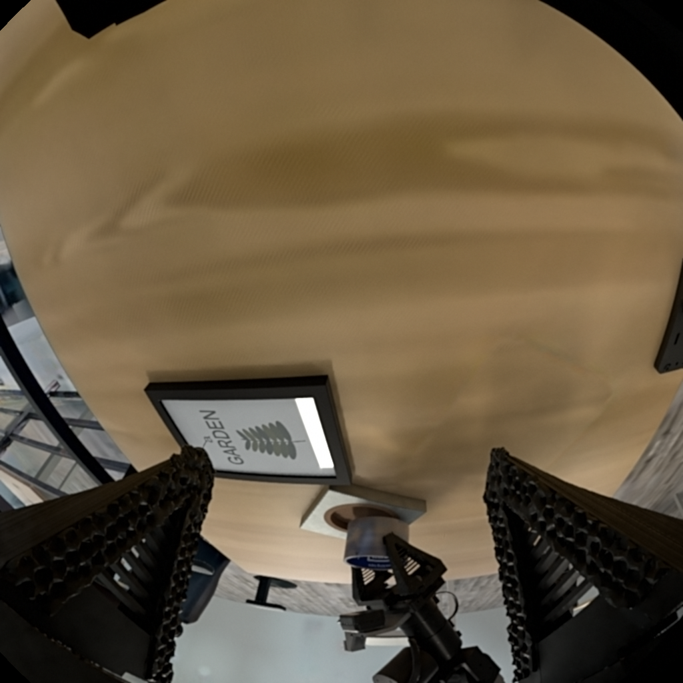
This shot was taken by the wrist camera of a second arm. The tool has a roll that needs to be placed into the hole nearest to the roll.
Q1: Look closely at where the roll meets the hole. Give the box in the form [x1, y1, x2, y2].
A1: [290, 450, 440, 600]
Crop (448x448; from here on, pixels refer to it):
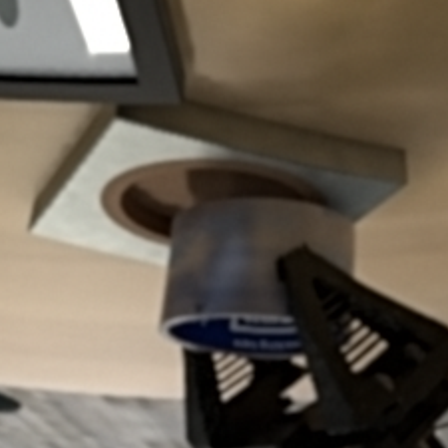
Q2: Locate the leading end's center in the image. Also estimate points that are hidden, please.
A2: (264, 231)
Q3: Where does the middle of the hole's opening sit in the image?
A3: (214, 210)
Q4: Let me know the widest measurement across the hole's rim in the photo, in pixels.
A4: 190 px
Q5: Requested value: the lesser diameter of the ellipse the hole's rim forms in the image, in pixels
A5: 78 px
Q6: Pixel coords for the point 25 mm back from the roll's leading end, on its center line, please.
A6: (260, 280)
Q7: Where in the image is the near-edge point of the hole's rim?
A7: (214, 167)
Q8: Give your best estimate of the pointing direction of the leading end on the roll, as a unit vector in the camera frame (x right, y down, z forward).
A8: [0.13, -0.59, 0.79]
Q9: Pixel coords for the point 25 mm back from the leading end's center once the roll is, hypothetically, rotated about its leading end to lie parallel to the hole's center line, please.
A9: (262, 279)
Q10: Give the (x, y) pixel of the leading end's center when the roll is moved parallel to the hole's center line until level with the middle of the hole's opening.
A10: (264, 222)
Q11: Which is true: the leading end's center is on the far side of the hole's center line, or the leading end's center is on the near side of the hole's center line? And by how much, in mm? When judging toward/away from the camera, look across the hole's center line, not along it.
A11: far side, 12.0 mm
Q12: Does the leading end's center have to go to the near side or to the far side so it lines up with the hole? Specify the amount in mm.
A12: near side, 12.0 mm
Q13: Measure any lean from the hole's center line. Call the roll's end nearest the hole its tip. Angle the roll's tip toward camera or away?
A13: away
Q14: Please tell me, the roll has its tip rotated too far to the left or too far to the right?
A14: Too far to the right.
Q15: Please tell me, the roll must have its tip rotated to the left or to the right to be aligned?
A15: To the left.
